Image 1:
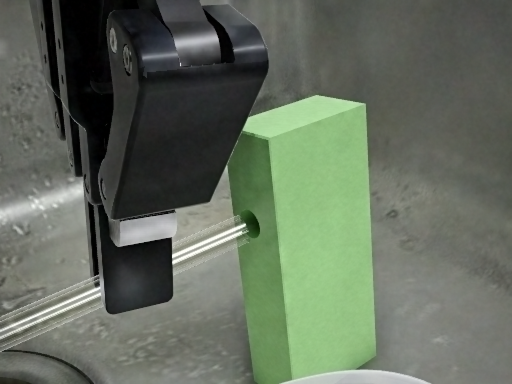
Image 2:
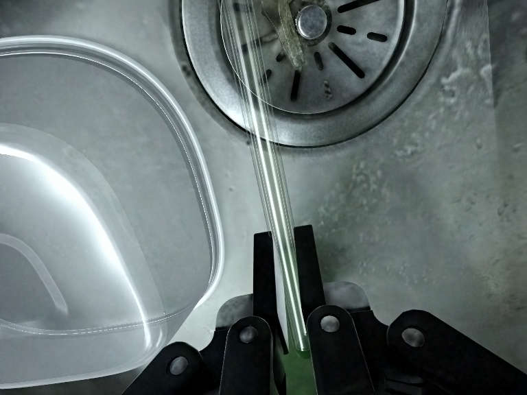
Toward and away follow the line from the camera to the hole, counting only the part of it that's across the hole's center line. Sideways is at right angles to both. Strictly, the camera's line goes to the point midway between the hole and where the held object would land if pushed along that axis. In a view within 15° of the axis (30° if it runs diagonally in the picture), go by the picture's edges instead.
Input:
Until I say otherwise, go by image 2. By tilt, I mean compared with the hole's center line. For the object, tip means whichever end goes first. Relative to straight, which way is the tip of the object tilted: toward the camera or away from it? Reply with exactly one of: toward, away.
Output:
toward
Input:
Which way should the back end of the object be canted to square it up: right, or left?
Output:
It should be canted left.
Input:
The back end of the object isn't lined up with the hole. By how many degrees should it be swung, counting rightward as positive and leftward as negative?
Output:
-17°
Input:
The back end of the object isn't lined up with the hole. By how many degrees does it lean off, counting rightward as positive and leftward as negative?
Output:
+17°
